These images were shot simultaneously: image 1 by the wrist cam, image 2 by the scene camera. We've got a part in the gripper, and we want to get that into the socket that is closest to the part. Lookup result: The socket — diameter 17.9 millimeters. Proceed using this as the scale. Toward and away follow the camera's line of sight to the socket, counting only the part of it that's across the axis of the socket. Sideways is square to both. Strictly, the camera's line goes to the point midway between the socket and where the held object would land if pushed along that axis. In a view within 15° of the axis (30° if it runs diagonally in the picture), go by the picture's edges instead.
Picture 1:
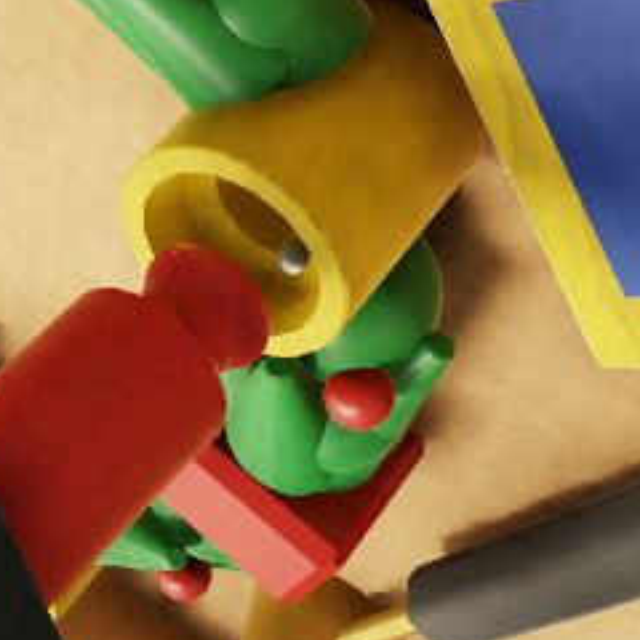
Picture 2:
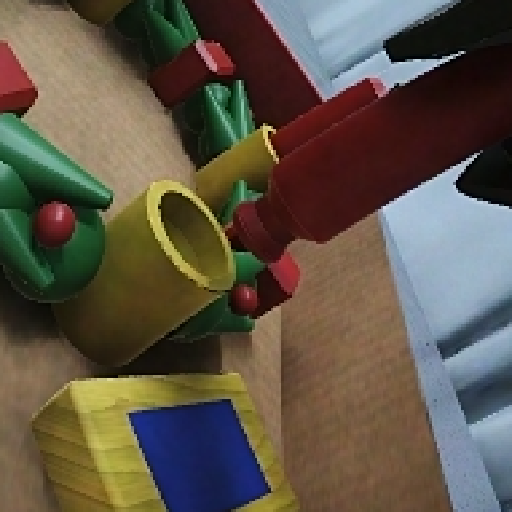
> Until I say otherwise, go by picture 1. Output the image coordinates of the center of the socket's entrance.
[228, 255]
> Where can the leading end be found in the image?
[218, 295]
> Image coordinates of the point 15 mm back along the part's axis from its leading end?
[109, 401]
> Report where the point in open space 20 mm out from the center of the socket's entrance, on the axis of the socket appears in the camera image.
[104, 393]
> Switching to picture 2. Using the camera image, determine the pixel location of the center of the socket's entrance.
[194, 234]
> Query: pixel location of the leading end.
[250, 237]
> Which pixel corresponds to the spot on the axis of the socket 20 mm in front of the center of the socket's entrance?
[286, 170]
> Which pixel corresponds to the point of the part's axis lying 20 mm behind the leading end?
[349, 171]
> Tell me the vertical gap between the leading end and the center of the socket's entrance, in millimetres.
8.9 mm
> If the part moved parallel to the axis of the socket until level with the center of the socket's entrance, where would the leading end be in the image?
[211, 264]
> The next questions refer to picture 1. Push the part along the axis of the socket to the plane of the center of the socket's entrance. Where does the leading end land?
[271, 235]
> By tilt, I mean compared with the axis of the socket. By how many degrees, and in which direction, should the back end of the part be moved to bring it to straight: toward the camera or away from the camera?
2°, toward the camera
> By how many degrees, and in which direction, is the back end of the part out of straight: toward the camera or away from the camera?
2°, away from the camera
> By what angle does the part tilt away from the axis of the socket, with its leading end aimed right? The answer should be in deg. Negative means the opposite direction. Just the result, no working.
+3
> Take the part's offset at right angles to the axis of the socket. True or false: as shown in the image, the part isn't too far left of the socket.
True
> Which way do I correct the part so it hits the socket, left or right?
left
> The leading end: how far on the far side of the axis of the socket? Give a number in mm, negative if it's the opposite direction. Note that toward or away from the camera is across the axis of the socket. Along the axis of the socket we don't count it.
-6.2
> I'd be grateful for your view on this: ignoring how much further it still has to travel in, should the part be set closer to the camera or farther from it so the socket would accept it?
farther
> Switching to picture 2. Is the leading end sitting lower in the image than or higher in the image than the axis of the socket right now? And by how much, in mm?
Lower, 6.3 mm
